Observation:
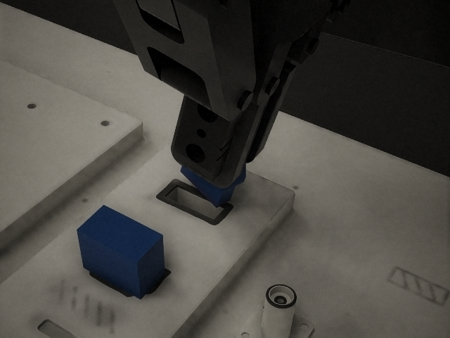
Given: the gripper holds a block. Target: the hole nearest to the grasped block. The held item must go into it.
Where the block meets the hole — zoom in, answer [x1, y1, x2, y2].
[130, 150, 270, 290]
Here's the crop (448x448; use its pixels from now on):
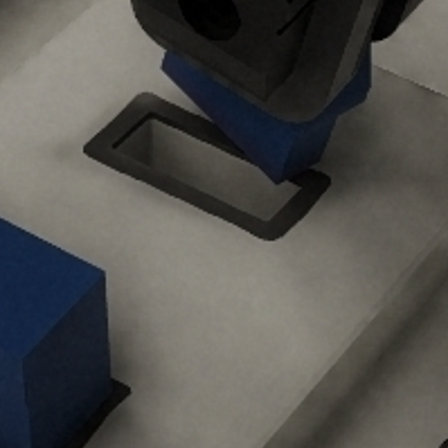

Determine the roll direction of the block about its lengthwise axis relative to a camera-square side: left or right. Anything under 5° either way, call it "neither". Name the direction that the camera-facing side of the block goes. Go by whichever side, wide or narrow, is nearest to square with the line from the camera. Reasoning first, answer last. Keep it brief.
Across its lower end, its midline runs from (181, 57) to (298, 173)
Square to the camera, that would run from (155, 84) to (323, 144)
So it's rolled about 33° left
Answer: Left

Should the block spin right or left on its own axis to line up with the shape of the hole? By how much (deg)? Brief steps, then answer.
Across its lower end, its midline runs from (181, 57) to (298, 173)
Matched to the hole, that would run from (168, 66) to (311, 163)
So it's rolled about 13° left
Answer: Right, 13°

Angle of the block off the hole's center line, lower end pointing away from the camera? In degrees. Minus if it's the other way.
+7

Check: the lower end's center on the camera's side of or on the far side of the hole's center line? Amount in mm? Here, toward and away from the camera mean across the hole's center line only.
Far side, 4.7 mm

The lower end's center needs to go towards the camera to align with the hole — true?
Yes

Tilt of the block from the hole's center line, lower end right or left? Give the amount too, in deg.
Left, 11°

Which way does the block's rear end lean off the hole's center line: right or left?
Right
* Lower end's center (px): (239, 114)
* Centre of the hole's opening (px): (207, 165)
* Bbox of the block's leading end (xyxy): [159, 46, 320, 185]
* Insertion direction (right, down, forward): [-0.06, 0.77, 0.63]
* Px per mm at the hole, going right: 9.8
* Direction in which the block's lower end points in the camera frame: [-0.25, 0.67, 0.70]
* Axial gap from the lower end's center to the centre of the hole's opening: 3.0 mm
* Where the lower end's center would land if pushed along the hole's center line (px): (238, 136)
